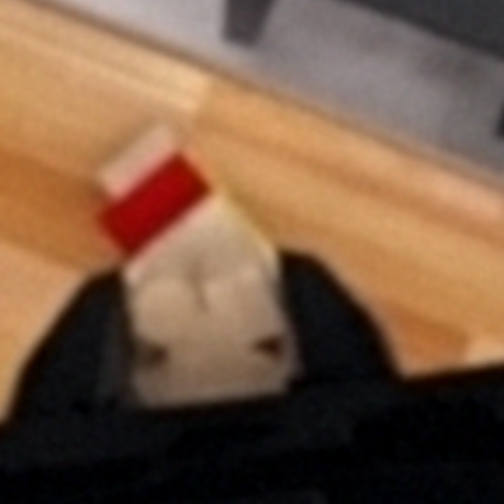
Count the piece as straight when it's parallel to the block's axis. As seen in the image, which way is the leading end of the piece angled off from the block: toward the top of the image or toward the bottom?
top

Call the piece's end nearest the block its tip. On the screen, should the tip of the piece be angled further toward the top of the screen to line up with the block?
No

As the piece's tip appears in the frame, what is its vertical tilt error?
Tip tilted up
